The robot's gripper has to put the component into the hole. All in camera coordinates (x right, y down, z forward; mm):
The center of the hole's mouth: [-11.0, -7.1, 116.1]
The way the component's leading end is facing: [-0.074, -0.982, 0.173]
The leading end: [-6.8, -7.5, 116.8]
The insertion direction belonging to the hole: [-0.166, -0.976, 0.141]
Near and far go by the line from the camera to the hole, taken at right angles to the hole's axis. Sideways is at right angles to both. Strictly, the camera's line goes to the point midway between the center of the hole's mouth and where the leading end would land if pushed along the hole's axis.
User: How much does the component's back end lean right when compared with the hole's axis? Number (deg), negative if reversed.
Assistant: -5
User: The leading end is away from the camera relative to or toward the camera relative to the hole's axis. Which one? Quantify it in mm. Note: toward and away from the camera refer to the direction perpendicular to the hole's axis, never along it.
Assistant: 0.5 mm away
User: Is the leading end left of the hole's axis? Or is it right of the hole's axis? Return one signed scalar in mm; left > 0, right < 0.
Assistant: -4.2
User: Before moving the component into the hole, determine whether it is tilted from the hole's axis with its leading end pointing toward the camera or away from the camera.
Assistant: Away
